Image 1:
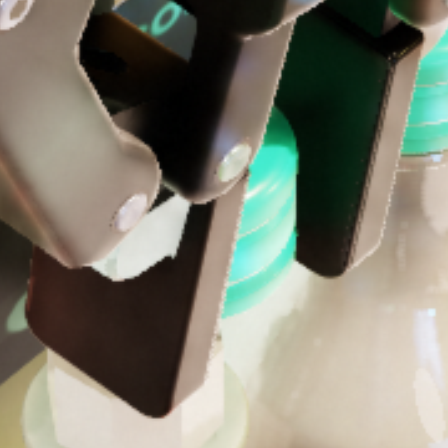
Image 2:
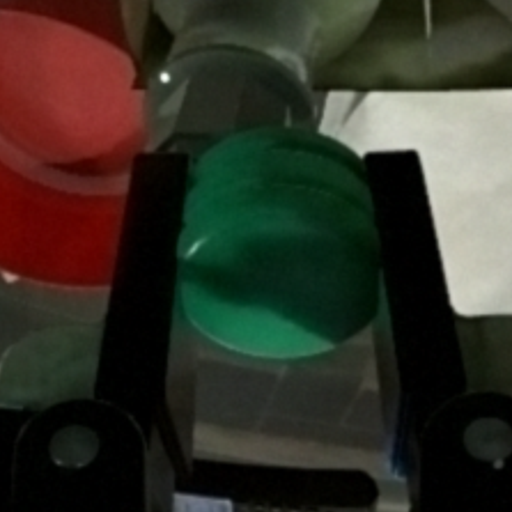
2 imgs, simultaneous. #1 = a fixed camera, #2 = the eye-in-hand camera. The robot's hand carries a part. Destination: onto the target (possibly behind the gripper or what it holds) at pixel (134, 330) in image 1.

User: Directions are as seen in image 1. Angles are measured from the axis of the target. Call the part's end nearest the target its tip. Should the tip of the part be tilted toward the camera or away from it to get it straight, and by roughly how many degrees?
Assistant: Away from the camera, 6°

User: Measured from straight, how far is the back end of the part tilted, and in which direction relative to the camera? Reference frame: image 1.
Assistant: 6°, away from the camera

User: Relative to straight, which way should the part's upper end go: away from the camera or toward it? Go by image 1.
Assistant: Its upper end should go toward the camera.

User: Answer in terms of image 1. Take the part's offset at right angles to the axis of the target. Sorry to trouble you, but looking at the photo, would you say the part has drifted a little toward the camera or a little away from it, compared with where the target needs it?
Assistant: away

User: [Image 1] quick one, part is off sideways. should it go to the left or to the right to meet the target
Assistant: to the left

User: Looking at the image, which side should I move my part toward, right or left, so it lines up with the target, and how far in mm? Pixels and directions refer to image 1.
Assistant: Left, 5 mm
